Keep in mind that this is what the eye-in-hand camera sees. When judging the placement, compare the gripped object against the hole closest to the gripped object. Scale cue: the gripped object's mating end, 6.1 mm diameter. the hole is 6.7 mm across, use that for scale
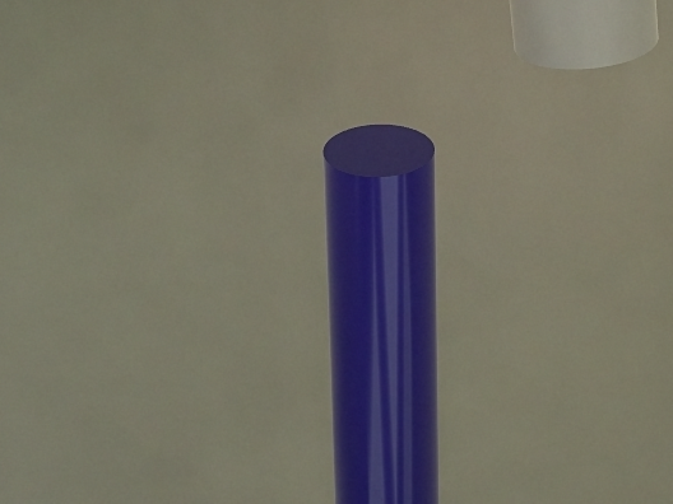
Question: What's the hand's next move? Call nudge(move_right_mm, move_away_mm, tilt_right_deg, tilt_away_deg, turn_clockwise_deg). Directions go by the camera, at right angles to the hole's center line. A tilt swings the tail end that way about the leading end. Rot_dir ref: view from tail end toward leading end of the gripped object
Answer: nudge(12.0, 6.5, 6, -4, 0)
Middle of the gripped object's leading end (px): [378, 149]
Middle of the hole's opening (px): [585, 41]
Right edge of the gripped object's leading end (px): [435, 149]
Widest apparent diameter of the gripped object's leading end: 112 px
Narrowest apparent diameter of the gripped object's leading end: 53 px
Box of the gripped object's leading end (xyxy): [322, 124, 435, 177]
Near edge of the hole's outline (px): [592, 63]
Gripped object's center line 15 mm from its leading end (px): [384, 380]
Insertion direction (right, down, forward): [-0.11, -0.94, -0.33]
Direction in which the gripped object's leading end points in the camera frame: [-0.01, -0.92, -0.39]
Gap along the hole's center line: 2 mm
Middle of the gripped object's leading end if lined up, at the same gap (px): [589, 80]
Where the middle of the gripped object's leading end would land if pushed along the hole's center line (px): [373, 109]
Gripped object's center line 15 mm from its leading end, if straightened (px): [411, 388]
